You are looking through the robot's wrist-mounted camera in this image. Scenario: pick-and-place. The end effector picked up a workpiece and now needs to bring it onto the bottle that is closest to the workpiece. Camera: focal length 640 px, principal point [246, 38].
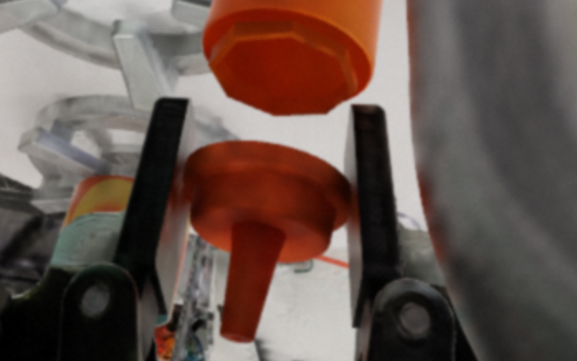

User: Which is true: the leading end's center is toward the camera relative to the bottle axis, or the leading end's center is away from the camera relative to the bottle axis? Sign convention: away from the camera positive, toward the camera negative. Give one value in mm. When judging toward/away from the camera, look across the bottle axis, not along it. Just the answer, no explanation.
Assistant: 18.2
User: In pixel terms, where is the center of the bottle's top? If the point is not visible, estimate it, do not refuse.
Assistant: [281, 78]
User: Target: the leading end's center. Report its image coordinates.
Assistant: [267, 180]
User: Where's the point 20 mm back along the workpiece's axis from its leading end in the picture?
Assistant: [254, 278]
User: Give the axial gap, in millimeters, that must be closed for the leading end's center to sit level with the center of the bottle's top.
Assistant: 13.4 mm
